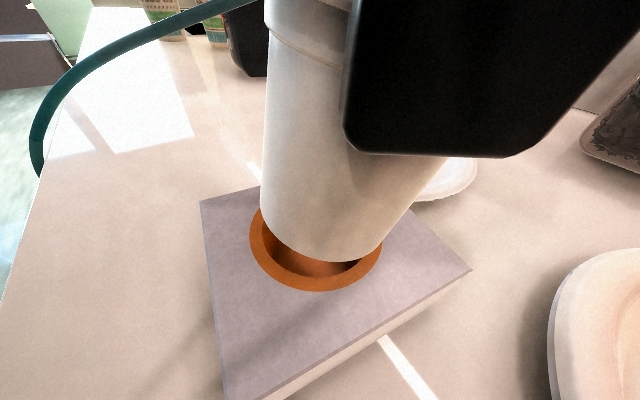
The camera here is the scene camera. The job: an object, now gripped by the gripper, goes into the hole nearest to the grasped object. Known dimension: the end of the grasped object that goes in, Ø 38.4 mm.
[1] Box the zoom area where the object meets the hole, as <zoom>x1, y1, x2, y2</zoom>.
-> <zoom>120, 80, 440, 400</zoom>
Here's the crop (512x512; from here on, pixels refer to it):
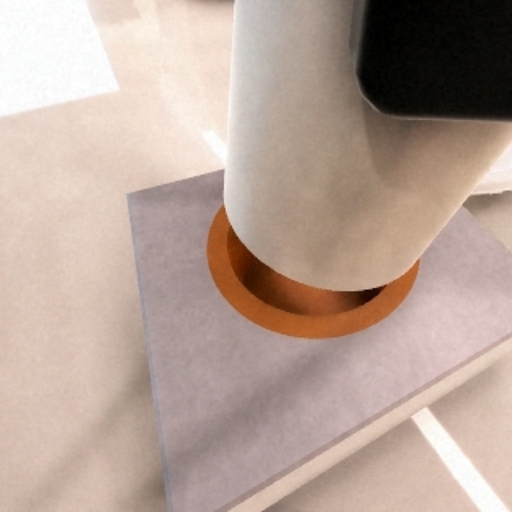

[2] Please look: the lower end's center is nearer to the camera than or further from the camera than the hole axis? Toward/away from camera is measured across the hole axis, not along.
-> Nearer

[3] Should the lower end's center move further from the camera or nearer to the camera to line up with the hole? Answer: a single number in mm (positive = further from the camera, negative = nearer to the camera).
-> 8

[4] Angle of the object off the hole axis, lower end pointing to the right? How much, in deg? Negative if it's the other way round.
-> -11

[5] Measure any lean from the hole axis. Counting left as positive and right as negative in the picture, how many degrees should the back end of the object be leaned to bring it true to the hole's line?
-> 11°

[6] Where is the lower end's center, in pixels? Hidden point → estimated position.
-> (327, 201)

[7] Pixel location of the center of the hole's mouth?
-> (314, 233)

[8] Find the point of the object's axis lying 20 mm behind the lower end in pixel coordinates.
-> (361, 111)

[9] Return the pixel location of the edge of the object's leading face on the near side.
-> (322, 292)

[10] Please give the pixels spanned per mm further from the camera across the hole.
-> 3.2

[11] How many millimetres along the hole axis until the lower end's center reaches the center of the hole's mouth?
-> 20 mm

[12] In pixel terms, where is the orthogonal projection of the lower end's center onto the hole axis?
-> (319, 174)

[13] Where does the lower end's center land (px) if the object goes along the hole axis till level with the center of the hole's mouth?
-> (321, 259)

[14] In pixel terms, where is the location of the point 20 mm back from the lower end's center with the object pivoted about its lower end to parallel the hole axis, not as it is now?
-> (337, 108)
